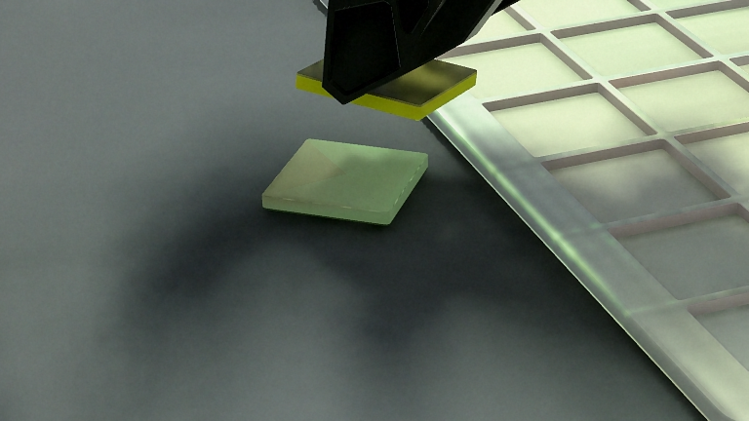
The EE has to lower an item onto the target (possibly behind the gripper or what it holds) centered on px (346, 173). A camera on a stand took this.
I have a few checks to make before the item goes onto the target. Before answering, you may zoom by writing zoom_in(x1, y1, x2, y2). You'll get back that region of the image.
zoom_in(140, 0, 560, 420)
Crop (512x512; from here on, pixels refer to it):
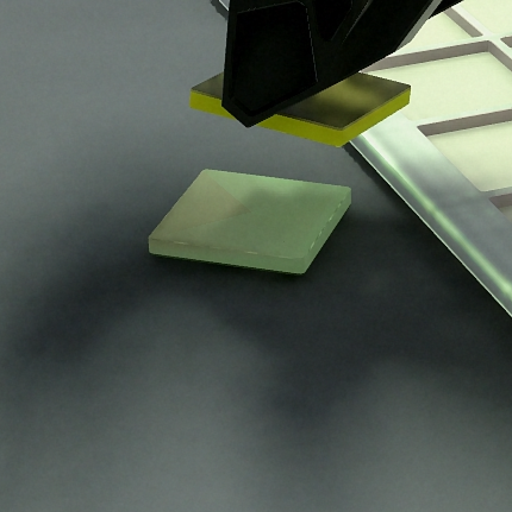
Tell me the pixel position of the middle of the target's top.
(251, 211)
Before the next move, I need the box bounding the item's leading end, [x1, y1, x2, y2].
[187, 66, 410, 148]
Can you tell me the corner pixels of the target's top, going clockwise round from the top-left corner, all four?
(203, 167), (352, 186), (303, 259), (145, 238)
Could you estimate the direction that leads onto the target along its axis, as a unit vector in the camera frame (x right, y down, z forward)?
[0.03, 0.88, 0.48]
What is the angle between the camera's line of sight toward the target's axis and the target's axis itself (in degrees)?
63°
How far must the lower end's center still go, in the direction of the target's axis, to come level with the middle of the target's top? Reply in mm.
20.8 mm
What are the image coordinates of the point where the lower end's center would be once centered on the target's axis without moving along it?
(247, 97)
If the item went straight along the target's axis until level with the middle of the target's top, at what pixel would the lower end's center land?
(303, 221)
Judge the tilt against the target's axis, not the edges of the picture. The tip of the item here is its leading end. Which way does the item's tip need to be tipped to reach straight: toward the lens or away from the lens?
Away from the lens, by 5°.
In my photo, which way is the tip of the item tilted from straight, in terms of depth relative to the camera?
Toward the camera
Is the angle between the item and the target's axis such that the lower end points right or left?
left
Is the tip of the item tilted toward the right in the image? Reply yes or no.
no
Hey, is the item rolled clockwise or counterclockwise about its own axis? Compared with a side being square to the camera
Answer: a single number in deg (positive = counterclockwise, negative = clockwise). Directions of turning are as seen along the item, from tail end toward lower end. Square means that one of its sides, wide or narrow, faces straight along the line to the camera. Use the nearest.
-25
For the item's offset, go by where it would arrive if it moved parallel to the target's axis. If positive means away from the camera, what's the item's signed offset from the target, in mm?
-3.9 mm
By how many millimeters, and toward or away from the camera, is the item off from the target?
3.9 mm toward the camera.
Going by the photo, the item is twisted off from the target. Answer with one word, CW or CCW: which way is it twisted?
CW
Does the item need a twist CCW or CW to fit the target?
It needs a 9° twist CCW.
